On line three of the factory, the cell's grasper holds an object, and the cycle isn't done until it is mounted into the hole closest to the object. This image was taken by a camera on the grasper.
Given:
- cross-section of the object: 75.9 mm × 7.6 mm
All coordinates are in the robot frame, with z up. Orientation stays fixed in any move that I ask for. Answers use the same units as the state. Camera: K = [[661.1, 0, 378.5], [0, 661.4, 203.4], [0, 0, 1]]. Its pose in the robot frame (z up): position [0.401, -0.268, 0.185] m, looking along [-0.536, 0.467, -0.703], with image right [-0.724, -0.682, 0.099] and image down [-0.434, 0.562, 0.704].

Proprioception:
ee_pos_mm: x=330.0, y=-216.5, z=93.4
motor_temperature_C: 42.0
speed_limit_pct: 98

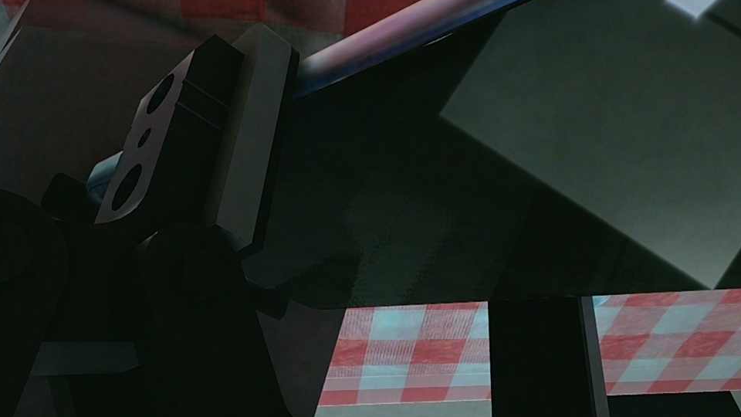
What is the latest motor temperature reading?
42.0 C
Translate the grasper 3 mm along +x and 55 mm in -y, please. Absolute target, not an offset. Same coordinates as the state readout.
x=333.0, y=-271.5, z=93.4
